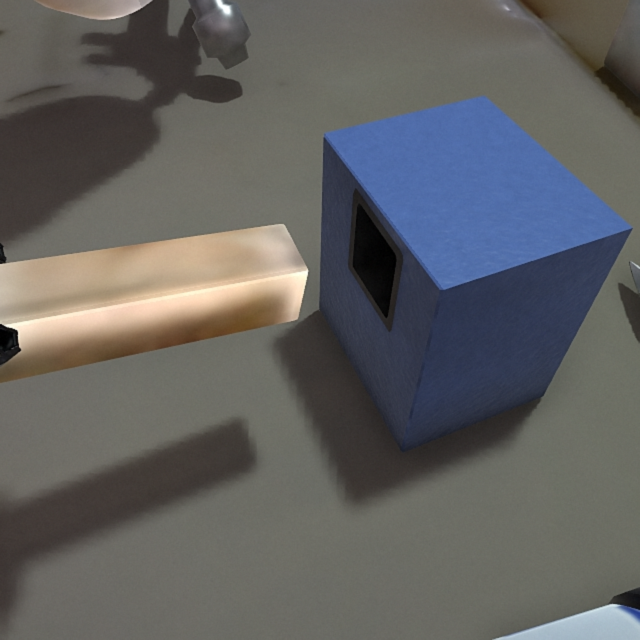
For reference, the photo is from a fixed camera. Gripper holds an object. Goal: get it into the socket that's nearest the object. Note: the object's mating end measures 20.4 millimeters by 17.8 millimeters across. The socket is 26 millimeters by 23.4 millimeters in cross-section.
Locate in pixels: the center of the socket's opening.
[372, 261]

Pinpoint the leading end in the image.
[292, 271]

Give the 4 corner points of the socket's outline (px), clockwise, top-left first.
[357, 200], [397, 255], [387, 320], [352, 266]

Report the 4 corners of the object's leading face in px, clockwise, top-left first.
[284, 221], [310, 268], [299, 320], [276, 274]

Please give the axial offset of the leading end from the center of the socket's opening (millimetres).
25 mm

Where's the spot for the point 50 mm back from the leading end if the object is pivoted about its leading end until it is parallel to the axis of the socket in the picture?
[100, 328]

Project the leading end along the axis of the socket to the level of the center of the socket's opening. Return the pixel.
[375, 247]

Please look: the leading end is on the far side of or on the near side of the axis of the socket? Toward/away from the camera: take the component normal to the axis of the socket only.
near side

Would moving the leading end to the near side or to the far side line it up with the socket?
far side

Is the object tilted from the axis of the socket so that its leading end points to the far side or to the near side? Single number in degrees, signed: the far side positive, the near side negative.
+6

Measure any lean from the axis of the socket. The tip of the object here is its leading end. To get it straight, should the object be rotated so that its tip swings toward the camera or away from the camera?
Toward the camera

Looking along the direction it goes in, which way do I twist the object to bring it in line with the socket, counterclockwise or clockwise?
Twist it 3° counterclockwise.
